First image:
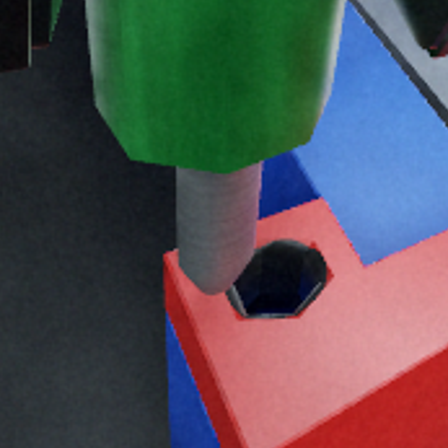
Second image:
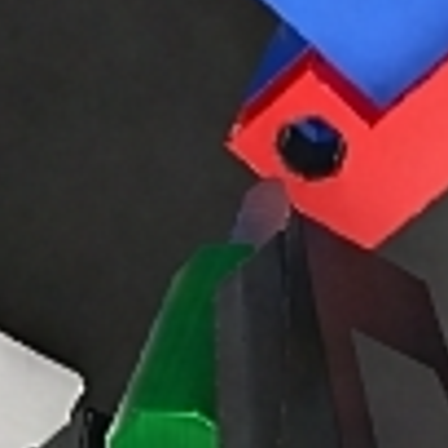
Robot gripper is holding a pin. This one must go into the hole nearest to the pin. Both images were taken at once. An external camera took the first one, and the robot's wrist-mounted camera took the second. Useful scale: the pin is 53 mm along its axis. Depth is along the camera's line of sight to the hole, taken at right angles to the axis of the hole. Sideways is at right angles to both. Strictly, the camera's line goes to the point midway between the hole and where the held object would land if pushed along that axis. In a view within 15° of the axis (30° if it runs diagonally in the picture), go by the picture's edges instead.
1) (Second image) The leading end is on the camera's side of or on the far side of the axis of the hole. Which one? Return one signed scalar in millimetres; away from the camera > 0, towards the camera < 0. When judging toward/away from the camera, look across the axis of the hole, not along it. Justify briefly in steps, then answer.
The second image: leading end at (275, 184), hole at (310, 148)
The first image: leading end at (215, 282), hole at (278, 277)
Let g be the gap along the axis, d the offset away from the second image's camera, and s the offset to the right in the second image
s ≈ -2.8 mm
In the second image it looks 5.7 mm out along the axis: 0.51 g + 0.86 d + 0.01 s = 5.7
In the first image it looks -0.1 mm out along the axis: 0.55 g - 0.66 d - 0.52 s = -0.1
Solving: g = 3.0 mm, d = 4.9 mm
Answer: 4.9
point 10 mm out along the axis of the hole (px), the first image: (285, 217)
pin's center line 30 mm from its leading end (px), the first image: (225, 48)
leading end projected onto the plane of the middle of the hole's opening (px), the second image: (279, 172)
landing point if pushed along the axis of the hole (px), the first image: (215, 300)
